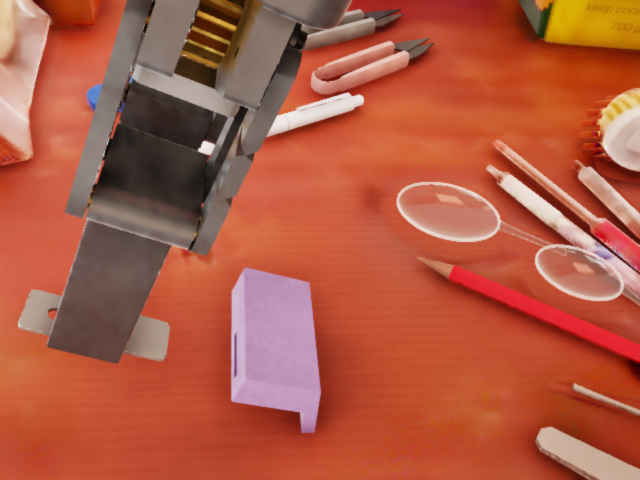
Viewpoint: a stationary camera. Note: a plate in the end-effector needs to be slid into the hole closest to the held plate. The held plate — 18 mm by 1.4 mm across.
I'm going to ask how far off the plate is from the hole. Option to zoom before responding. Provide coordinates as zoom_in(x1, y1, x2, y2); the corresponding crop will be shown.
zoom_in(0, 180, 300, 480)
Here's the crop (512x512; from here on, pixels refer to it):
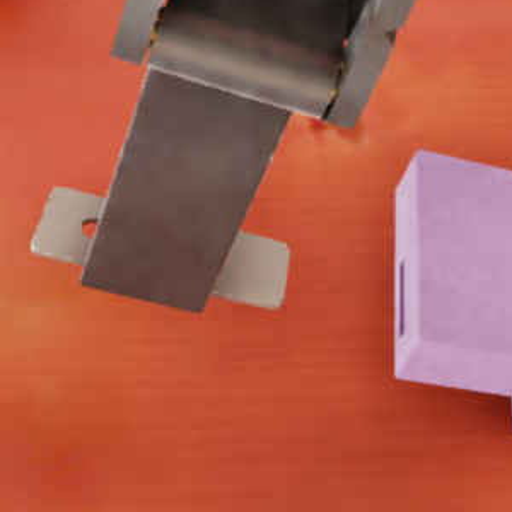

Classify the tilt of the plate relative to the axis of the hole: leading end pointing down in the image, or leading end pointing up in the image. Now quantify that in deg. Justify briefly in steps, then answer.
Leading end at (286, 277)
30 mm back along its center line: (137, 241)
If it were straight, that would be at (134, 249)
The difference has a component of 8.5 px up in the image
At about 5.21 px/mm, that's 8.5 / 5.21 = 1.6 mm
Its back end leans asin(1.6 / 30) = 3° that way, so its leading end points down in the image
Final answer: 3° down

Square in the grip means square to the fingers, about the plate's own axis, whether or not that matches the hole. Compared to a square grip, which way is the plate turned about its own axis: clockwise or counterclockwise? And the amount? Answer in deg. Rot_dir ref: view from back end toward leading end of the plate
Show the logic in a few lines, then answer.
Across its leading end, its midline runs from (282, 309) to (290, 246)
Square in the fingers, that would run from (281, 310) to (290, 245)
So it's rolled about 2° counterclockwise
Final answer: 2° counterclockwise

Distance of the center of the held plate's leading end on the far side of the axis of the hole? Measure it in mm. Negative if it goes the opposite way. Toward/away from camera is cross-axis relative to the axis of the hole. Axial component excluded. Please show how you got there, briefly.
Leading end at (286, 277), hole at (401, 297)
Gap along the axis ≈ 25.7 mm
Pushed straight in, it lands at (406, 298)
Its miss has a component of 4.3 px closer to the camera
Scale that way ≈ 1.29 px/mm
Offset = 4.3 / 1.29 = 3.3 mm
Final answer: -3.3

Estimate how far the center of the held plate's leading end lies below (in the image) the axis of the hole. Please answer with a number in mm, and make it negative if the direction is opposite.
0.1

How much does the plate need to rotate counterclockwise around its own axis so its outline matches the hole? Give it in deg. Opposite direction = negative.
-6

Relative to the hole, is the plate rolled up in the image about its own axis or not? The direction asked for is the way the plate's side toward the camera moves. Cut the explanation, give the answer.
Yes

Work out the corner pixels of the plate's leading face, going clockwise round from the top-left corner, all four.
(291, 244), (283, 306), (281, 311), (289, 248)

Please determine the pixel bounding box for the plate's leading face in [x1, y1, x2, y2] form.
[281, 244, 291, 311]

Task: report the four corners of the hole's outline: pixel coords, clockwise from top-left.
(403, 258), (404, 332), (399, 339), (399, 264)

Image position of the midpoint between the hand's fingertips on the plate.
(159, 236)

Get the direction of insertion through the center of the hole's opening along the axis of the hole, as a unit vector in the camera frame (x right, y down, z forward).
[0.91, 0.23, 0.35]

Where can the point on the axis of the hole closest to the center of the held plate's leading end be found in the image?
(283, 275)
